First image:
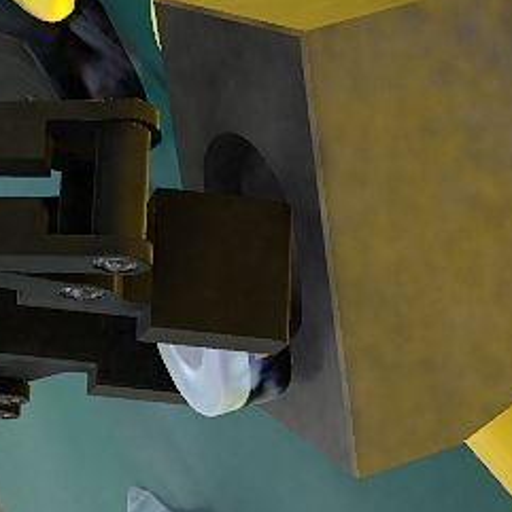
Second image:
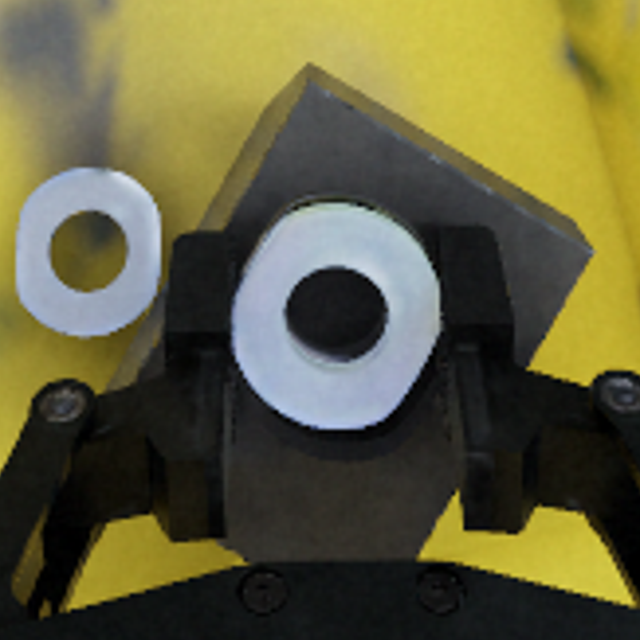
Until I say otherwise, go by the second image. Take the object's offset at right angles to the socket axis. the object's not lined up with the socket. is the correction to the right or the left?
to the right
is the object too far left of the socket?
yes
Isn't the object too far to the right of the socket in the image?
No
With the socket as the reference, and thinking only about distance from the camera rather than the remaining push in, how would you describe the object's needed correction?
Further from the camera
